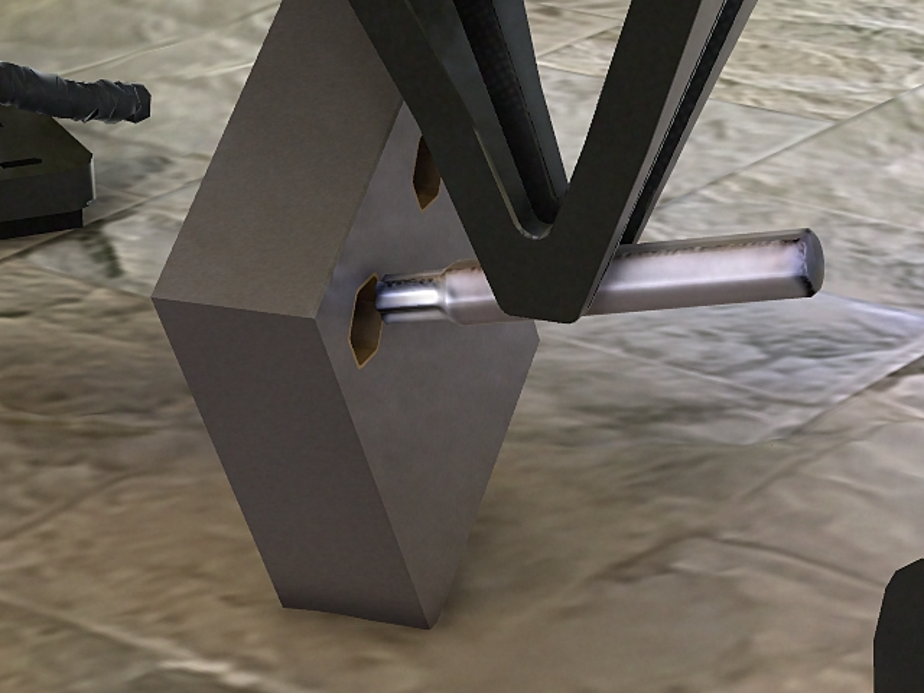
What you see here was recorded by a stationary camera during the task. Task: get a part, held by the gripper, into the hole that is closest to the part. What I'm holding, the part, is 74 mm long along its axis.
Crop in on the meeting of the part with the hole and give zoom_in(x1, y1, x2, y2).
zoom_in(310, 200, 510, 400)
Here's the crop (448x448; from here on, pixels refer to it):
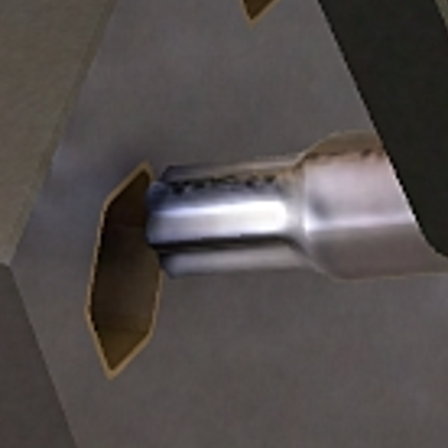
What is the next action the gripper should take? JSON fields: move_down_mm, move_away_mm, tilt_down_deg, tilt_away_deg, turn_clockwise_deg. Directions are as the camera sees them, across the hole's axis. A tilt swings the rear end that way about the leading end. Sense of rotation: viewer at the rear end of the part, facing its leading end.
{"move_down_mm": 3.7, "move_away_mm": -3.1, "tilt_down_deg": 11, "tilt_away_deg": 5, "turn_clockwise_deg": 0}
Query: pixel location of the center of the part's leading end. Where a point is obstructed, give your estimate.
(163, 222)
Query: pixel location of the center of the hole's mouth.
(128, 269)
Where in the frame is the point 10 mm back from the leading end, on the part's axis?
(288, 211)
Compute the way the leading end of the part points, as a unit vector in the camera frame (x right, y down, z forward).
[-0.91, 0.07, 0.41]
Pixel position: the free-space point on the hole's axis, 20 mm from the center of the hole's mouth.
(386, 303)
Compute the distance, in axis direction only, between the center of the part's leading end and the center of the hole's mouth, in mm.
1 mm
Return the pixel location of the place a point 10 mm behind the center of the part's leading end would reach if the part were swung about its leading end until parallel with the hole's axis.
(291, 239)
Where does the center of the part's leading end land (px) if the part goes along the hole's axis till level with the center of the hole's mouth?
(150, 221)
